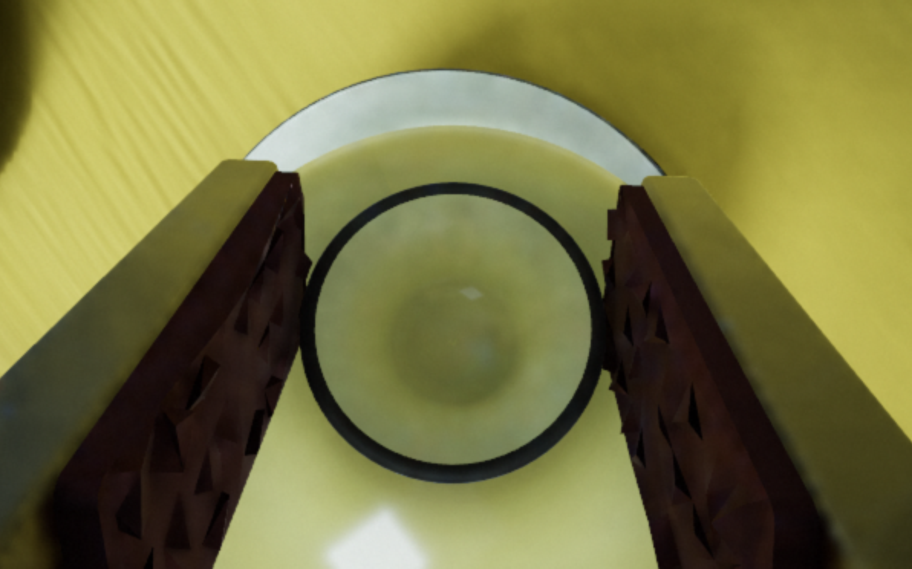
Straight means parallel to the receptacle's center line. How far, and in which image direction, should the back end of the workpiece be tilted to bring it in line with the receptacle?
8° to the left

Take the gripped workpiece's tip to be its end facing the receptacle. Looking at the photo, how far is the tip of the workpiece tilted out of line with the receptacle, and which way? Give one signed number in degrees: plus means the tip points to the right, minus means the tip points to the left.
-8°

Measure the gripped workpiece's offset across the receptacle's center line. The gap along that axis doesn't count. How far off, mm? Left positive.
-6.1 mm

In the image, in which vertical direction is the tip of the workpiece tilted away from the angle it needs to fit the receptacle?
Down

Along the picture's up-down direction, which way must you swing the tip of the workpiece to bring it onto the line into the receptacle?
Upward

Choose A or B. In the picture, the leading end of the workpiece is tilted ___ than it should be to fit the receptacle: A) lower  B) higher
A
